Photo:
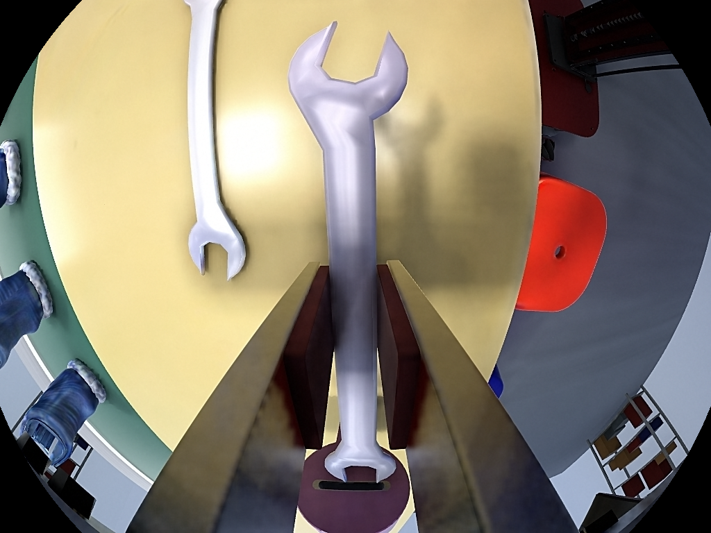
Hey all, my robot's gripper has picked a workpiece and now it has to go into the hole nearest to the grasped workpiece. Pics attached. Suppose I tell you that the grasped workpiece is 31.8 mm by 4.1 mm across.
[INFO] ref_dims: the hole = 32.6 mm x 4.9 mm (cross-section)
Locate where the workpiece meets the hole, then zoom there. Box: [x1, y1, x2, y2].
[230, 273, 490, 533]
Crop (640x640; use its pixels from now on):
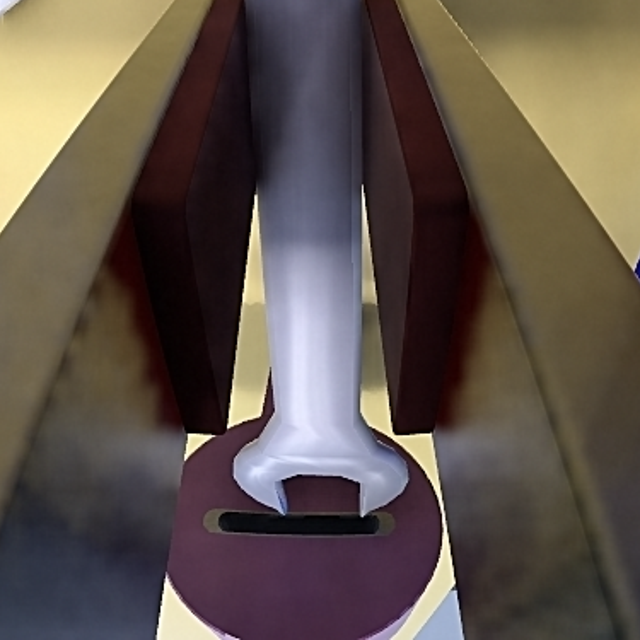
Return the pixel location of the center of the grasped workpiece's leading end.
(322, 511)
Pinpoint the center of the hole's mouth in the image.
(298, 524)
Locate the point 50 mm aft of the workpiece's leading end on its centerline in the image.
(318, 372)
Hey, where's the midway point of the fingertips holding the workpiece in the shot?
(306, 73)
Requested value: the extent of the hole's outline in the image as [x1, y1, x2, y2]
[217, 512, 379, 535]
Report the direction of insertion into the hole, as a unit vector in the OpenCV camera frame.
[0.03, 0.91, 0.41]
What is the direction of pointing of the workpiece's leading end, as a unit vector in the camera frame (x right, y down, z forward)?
[0.03, 0.95, 0.31]
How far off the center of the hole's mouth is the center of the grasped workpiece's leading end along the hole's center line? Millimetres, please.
3 mm
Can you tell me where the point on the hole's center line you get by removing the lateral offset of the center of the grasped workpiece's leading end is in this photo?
(297, 519)
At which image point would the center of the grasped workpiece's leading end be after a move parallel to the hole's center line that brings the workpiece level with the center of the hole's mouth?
(322, 516)
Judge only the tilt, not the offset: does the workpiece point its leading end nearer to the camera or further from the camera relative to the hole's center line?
Nearer
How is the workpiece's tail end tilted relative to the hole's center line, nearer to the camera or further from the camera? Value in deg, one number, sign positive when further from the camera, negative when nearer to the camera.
6
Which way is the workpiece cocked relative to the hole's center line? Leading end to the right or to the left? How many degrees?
Left, 1 deg
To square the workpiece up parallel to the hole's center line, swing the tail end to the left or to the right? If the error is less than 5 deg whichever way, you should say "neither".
neither
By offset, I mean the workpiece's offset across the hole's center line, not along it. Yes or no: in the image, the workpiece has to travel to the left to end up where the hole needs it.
Yes
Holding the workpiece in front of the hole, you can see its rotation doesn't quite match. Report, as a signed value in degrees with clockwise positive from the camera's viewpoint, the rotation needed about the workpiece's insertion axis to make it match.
-3 degrees
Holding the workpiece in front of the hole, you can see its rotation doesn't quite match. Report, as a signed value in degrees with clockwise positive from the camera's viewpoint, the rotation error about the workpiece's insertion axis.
+3 degrees
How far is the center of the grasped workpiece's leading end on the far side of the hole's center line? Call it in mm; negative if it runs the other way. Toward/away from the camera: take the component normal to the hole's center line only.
1
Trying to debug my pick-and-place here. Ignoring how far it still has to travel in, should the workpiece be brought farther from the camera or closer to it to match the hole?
Closer
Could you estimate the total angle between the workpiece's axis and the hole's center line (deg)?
6 deg
